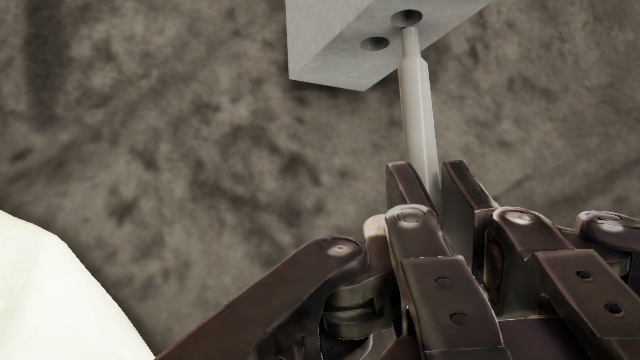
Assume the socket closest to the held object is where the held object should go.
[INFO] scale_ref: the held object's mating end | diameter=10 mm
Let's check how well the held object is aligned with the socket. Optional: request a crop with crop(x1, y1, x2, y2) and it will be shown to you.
crop(360, 0, 480, 120)
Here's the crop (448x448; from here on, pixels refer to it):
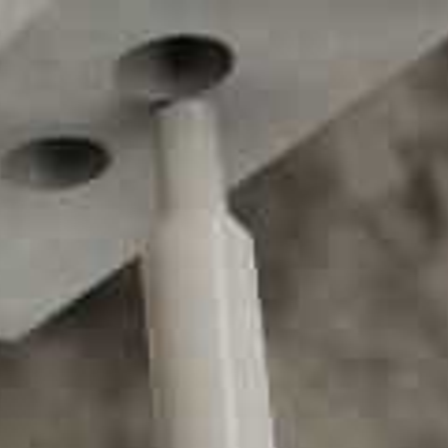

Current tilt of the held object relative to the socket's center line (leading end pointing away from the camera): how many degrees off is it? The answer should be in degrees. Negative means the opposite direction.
-0.9

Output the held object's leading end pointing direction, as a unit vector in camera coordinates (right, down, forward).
[-0.05, -0.97, 0.23]

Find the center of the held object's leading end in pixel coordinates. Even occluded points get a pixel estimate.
(183, 116)

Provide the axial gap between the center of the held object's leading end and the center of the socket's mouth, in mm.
1.5

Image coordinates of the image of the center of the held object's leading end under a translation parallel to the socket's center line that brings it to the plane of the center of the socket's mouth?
(182, 101)

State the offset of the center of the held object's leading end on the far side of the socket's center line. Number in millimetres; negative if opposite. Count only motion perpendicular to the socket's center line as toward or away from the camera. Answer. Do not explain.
6.2

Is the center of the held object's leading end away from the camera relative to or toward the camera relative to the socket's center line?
Away

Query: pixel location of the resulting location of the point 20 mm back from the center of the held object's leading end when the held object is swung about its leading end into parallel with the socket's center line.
(205, 316)

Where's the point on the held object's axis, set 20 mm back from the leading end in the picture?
(203, 317)

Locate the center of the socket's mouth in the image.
(172, 68)

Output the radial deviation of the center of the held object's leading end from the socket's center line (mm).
6.2
